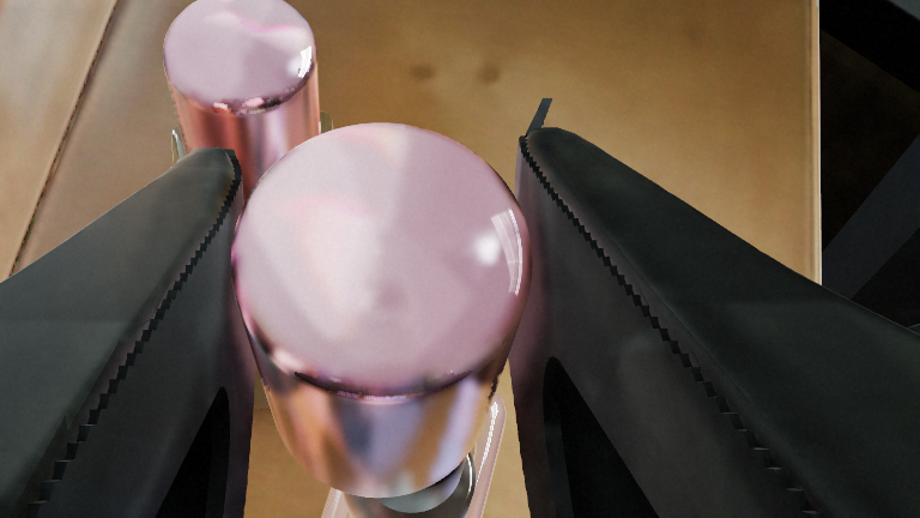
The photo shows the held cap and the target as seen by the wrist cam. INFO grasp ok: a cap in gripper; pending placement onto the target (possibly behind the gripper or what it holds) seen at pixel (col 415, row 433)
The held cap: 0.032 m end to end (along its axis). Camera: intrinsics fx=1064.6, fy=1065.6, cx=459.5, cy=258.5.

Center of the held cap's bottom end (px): (380, 389)
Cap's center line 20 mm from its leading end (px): (382, 306)
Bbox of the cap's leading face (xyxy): [271, 289, 488, 498]
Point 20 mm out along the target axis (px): (426, 360)
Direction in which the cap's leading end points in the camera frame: [-0.07, 0.41, 0.91]
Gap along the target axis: 18 mm
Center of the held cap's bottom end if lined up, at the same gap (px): (425, 369)
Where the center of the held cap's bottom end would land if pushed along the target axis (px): (377, 451)
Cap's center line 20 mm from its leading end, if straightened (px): (386, 290)
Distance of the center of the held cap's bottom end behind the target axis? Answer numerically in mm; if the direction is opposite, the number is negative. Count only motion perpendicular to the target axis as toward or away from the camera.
-2
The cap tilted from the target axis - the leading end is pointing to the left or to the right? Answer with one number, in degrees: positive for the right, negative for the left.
0
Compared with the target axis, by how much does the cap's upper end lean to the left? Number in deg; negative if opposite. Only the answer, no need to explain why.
0
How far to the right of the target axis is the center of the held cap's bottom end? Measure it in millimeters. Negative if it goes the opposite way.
-4
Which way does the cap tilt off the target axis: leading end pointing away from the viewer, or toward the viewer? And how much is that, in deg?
4° away
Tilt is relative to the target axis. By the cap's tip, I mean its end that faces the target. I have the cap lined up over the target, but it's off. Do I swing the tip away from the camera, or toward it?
Toward the camera.
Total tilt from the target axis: 4°
